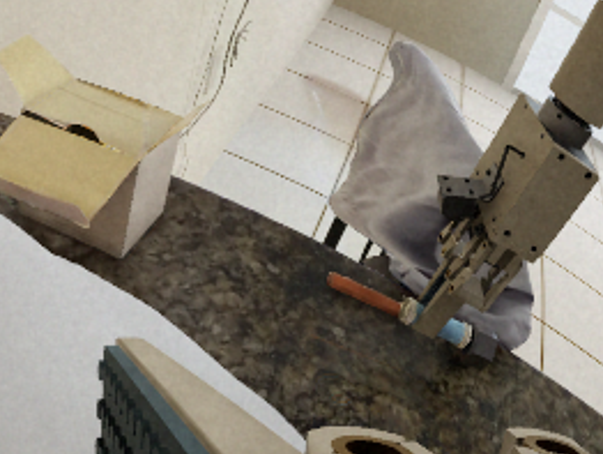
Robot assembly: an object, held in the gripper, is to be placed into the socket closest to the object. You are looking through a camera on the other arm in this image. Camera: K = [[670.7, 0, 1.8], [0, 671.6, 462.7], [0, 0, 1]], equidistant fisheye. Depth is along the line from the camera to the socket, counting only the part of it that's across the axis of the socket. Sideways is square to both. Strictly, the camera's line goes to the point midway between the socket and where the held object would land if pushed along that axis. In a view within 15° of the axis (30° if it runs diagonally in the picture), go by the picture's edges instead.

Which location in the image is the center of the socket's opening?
[467, 341]
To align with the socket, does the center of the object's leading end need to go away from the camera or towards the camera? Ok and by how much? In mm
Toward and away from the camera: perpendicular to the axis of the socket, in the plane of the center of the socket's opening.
Hard to tell from this view: probably between 9 mm towards and 11 mm away. A closer look or another angle would help.
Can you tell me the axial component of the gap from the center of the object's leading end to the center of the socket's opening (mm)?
3 mm
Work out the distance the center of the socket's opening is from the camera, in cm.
58.3 cm
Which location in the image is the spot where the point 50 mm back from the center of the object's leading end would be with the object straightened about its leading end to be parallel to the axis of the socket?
[413, 314]
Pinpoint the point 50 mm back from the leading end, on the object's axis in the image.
[416, 314]
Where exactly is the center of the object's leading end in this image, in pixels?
[465, 336]
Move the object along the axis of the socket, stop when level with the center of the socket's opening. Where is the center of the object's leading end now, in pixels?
[467, 337]
